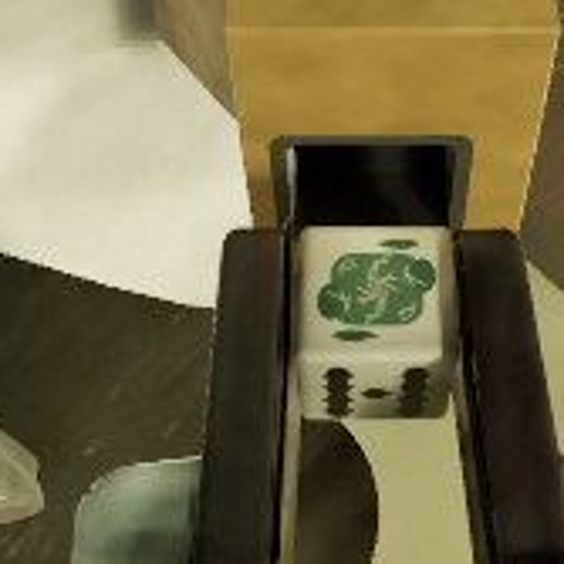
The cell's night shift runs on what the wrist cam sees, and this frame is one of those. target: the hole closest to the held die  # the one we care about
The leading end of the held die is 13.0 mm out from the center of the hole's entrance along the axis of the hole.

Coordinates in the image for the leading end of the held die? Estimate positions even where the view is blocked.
x=374, y=261
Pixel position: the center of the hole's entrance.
x=371, y=192
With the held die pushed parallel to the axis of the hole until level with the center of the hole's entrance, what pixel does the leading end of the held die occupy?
x=372, y=164
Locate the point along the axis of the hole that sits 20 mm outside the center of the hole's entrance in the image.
x=374, y=341
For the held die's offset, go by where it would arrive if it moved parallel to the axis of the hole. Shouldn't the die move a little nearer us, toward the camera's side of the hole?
No
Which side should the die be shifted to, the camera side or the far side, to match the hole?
The far side, 6.0 mm.
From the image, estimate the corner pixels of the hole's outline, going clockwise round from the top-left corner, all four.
x=285, y=146, x=457, y=145, x=447, y=233, x=293, y=234
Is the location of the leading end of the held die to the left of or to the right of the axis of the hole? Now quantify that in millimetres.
0.3 mm right
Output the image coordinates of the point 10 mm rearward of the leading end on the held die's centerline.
x=376, y=341
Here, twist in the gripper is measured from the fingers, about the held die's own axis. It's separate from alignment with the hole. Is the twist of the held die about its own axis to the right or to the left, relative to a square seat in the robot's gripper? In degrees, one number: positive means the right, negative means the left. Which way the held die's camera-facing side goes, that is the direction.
+1
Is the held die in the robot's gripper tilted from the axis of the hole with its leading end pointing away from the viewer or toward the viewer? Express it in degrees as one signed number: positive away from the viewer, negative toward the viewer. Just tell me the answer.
+2
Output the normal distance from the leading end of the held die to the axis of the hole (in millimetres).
6.0
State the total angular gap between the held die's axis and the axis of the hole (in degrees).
2
